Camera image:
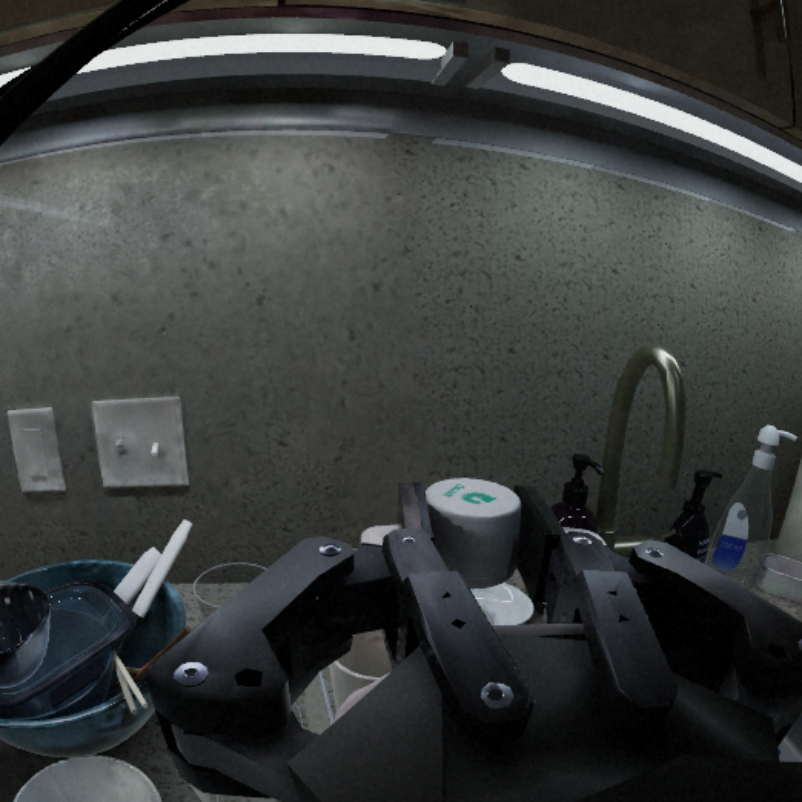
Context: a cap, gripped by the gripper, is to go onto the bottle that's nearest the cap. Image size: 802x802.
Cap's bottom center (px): (465, 561)
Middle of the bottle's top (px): (459, 622)
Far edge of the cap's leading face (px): (468, 537)
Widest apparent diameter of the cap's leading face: 101 px
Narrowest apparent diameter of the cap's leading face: 52 px
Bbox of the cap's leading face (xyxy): [415, 537, 515, 589]
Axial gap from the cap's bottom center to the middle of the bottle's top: 15.6 mm
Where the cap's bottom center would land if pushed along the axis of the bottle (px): (460, 601)
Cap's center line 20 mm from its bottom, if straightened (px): (471, 504)
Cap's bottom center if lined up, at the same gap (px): (464, 581)

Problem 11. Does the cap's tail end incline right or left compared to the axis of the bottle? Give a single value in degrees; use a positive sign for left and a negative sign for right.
0

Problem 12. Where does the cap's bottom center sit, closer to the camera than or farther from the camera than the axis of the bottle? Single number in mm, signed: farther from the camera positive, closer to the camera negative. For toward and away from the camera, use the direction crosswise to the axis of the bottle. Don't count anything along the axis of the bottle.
12.1

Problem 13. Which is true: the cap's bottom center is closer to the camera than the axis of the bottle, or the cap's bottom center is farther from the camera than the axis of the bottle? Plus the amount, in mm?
Farther, 12.1 mm

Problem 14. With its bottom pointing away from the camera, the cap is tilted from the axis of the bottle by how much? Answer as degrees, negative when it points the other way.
1

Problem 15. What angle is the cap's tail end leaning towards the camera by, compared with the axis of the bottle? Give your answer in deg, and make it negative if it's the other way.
1
